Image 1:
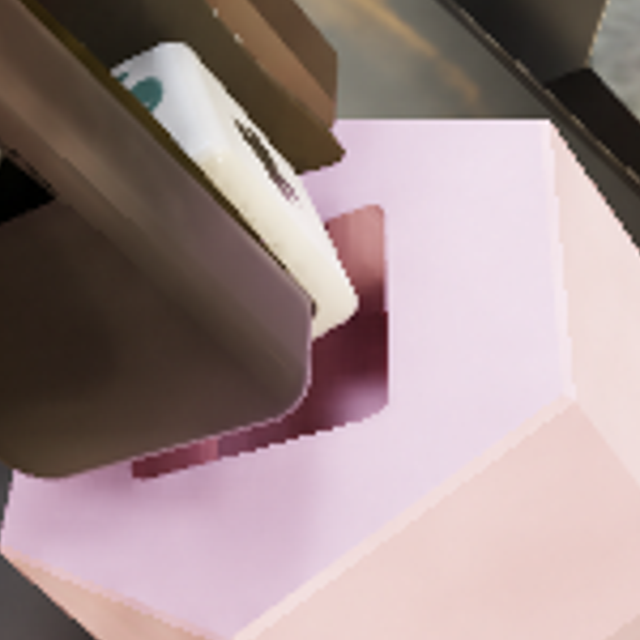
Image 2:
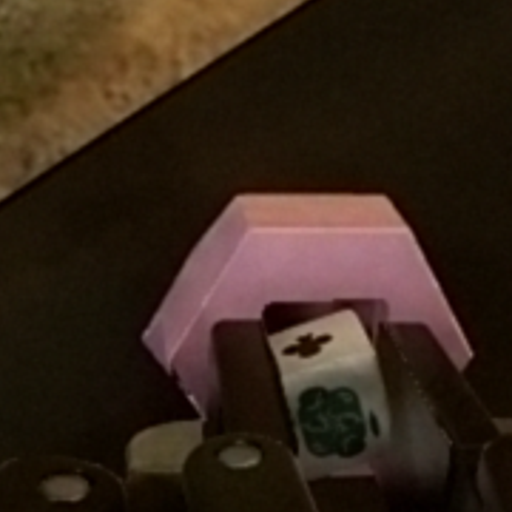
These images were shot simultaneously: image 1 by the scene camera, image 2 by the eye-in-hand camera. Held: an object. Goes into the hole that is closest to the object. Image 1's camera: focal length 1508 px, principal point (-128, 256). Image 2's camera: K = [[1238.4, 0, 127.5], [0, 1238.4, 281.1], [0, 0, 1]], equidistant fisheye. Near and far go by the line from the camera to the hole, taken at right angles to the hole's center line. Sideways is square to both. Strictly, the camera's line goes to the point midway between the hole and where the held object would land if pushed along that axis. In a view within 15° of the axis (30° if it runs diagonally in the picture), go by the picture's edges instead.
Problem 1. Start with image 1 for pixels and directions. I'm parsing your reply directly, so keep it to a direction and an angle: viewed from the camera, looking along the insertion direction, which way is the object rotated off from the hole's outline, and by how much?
counterclockwise 18°

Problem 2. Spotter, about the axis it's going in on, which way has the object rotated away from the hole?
Counterclockwise

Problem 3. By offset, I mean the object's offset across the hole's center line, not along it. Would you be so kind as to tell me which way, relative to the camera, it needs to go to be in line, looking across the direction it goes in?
Toward the camera

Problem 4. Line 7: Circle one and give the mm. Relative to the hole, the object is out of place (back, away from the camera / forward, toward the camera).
Back, away from the camera, 2.1 mm

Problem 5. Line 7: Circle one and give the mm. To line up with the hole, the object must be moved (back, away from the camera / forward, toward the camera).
Forward, toward the camera, 2.1 mm
